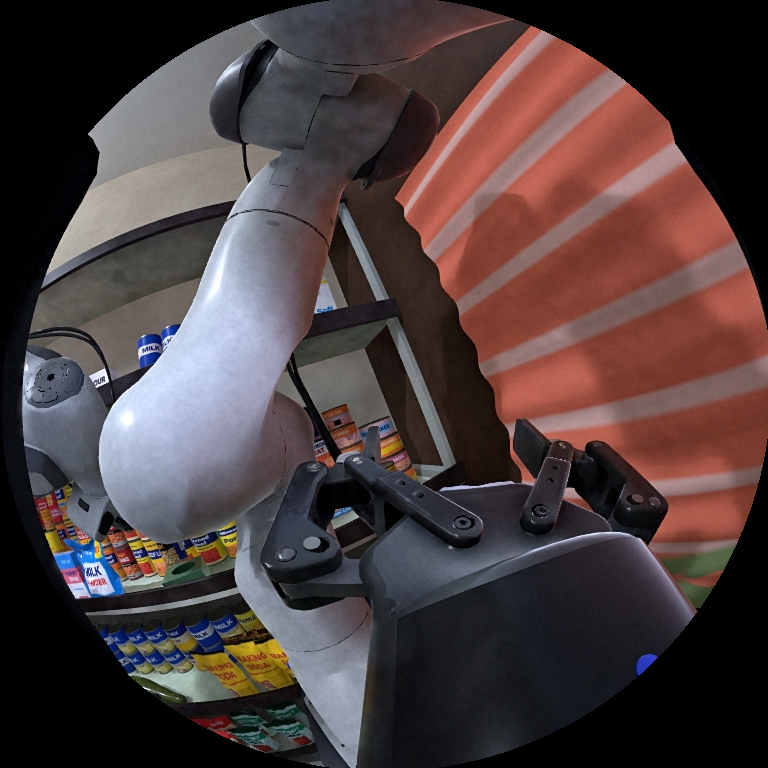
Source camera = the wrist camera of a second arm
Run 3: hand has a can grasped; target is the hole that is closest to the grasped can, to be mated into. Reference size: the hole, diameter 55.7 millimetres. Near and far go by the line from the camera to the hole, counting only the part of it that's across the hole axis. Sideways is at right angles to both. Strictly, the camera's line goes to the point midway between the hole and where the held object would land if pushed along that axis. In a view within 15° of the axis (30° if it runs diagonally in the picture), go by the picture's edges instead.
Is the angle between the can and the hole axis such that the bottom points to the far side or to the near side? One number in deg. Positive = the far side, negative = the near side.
-7
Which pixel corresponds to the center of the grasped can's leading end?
[177, 561]
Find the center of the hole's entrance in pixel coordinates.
[183, 568]
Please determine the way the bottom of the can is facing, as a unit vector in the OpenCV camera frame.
[0.45, 0.88, -0.17]
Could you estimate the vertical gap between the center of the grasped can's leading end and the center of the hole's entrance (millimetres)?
15.1
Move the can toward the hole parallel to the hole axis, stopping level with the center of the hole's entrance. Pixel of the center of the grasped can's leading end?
[181, 568]
